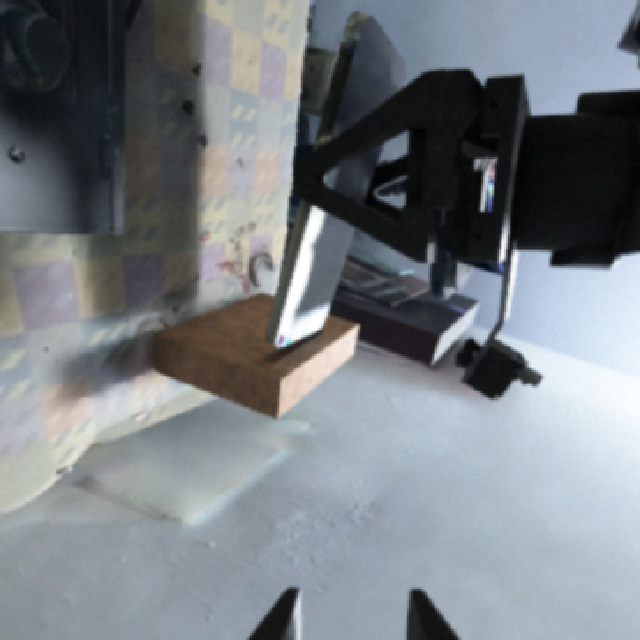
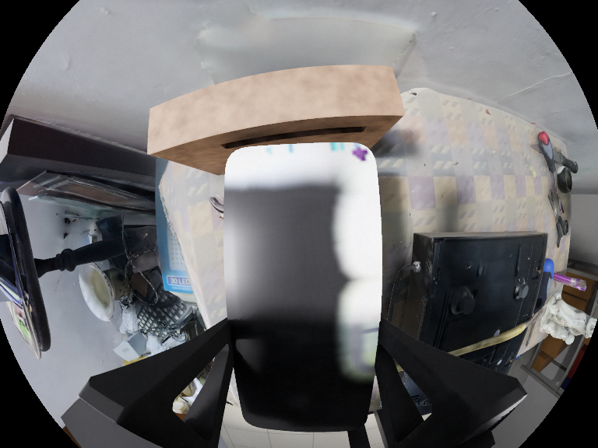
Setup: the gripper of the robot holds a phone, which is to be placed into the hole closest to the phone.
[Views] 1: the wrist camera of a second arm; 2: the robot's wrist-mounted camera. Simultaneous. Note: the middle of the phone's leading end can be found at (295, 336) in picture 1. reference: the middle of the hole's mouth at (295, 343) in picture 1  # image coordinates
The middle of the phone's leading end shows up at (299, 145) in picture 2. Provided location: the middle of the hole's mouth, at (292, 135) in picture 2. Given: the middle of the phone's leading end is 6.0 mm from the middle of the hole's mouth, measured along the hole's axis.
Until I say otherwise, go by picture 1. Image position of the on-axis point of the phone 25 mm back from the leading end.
(306, 300)
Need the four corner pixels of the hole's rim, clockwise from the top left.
(260, 359), (313, 327), (324, 331), (273, 363)
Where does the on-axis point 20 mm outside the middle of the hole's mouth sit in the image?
(299, 314)
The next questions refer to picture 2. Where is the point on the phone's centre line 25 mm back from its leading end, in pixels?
(300, 197)
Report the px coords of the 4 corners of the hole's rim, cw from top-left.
(219, 144), (367, 126), (363, 132), (226, 149)
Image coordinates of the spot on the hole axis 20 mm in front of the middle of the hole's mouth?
(297, 175)
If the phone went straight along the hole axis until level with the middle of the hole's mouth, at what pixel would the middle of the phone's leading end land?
(298, 134)
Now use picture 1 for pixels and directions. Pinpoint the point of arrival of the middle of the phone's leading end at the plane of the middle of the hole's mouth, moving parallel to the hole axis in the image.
(294, 345)
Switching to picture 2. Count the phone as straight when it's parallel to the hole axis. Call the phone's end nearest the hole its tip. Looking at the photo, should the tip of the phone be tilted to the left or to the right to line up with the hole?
To the left.
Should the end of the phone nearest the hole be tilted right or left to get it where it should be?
left
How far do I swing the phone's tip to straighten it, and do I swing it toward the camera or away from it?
8°, toward the camera
